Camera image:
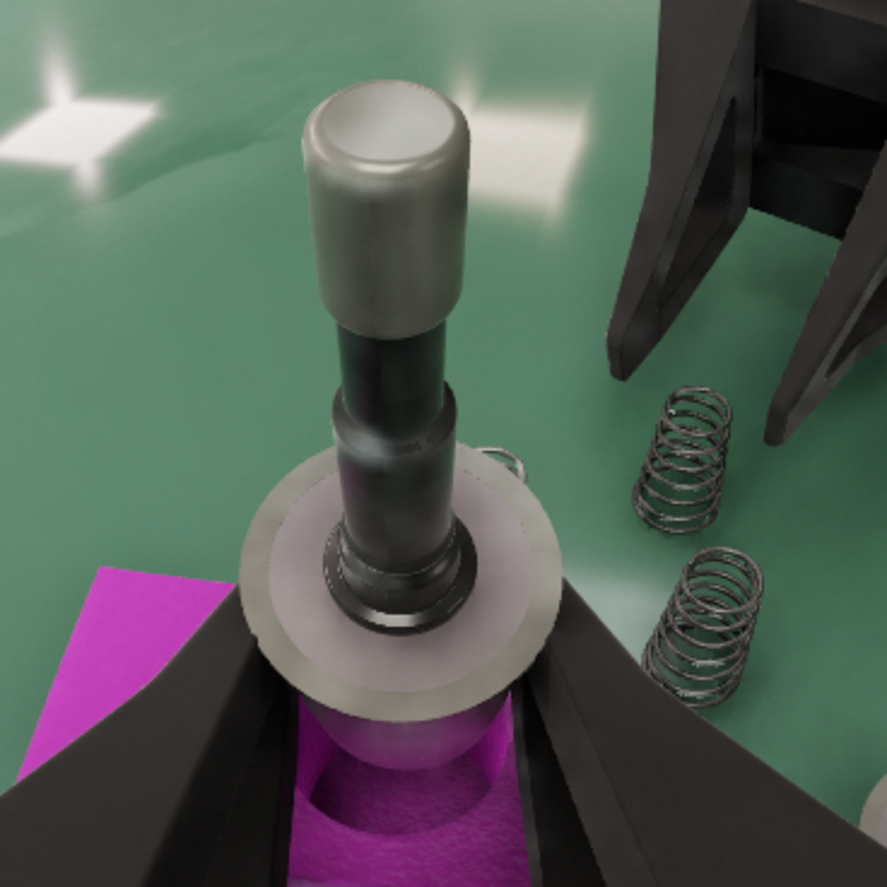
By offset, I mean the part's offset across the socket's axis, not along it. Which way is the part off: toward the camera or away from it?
Away from the camera, 2.4 mm.
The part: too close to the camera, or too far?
Too far
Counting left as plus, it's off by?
-2.0 mm
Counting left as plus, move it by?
2.0 mm
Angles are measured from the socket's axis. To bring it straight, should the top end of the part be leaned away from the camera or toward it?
Lean it 12 degrees away from the camera.
